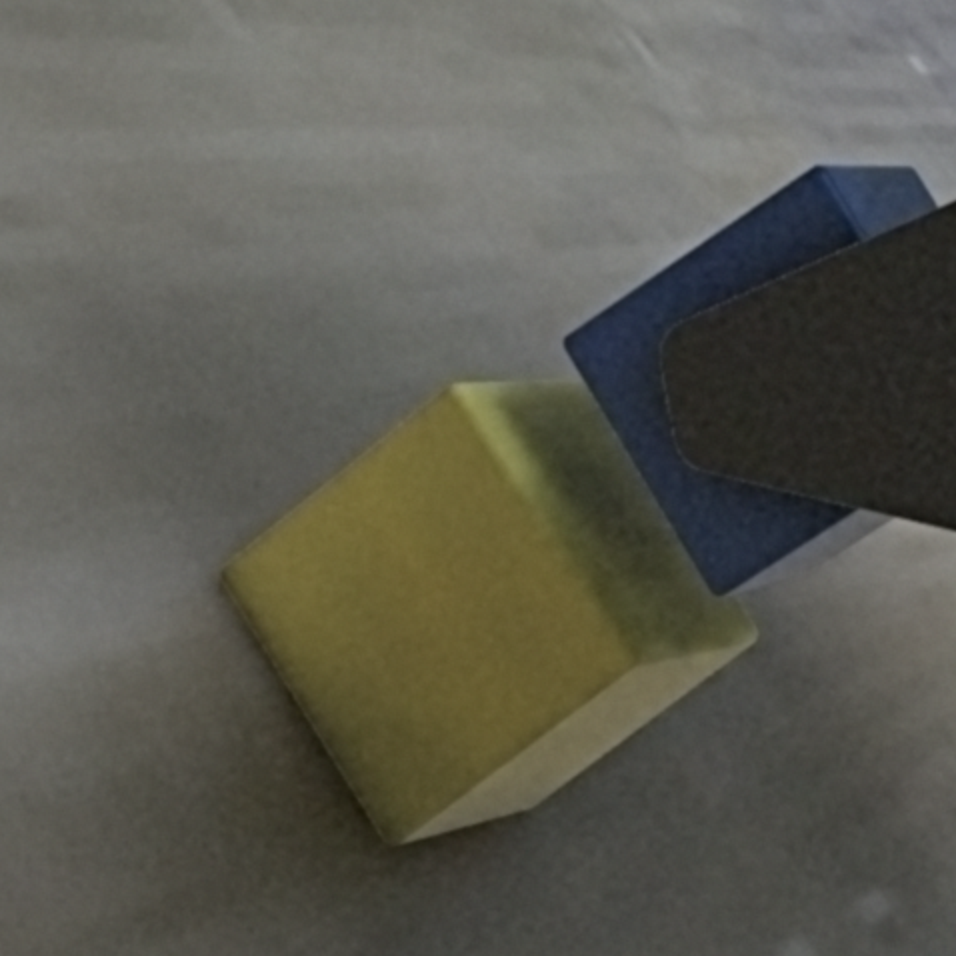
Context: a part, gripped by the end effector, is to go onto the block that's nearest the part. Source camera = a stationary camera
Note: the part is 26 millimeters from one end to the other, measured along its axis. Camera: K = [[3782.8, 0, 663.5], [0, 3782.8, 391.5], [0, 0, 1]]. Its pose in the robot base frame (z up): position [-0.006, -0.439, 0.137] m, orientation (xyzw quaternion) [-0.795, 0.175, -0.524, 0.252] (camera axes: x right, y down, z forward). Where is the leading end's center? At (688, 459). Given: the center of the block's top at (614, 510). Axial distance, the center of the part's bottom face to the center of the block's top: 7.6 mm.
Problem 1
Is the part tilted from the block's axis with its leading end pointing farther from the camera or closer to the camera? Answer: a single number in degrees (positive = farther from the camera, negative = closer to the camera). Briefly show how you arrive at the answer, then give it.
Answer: If it were straight, the part would be seen about 71° from end-on
It's seen about 71° from end-on
Its back end leans 71 - 71 = 0°
Final answer: 0
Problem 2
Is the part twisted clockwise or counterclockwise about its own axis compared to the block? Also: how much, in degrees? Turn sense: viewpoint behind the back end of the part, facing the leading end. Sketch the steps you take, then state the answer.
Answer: Across its leading end, its midline runs from (613, 334) to (765, 586)
Matched to the block, that would run from (616, 333) to (762, 586)
So it's rolled about 3° counterclockwise
Final answer: 3 deg counterclockwise
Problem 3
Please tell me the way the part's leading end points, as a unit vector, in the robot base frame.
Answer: [-0.02, 0.07, -1.00]
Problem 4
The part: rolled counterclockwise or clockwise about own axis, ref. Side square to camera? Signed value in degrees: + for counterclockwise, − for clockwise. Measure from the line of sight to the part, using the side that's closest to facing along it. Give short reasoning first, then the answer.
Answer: Across its leading end, its midline runs from (613, 334) to (765, 586)
Square to the camera, that would run from (607, 335) to (770, 583)
So it's rolled about 7° clockwise
Final answer: -7
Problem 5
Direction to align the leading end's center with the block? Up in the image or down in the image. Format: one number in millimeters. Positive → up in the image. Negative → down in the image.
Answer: +0.4
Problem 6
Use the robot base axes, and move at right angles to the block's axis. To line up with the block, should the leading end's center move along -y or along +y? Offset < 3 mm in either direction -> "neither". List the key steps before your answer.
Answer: Move down in the image ≈ -0.4 mm, along [0.21, -0.98, 0.00]
Move farther from the camera ≈ -0.7 mm, along [0.98, 0.21, 0.00]
y: -0.4 × -0.98 + -0.7 × 0.21 = 0.2 mm
Final answer: neither
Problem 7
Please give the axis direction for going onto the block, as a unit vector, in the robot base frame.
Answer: [0.00, 0.00, -1.00]
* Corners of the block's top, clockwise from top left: (451, 376), (592, 373), (767, 636), (638, 662)
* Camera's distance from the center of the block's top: 31.0 cm
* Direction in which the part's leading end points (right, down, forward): [-0.79, 0.53, 0.32]
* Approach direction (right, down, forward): [-0.74, 0.58, 0.32]
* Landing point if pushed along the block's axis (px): (620, 512)
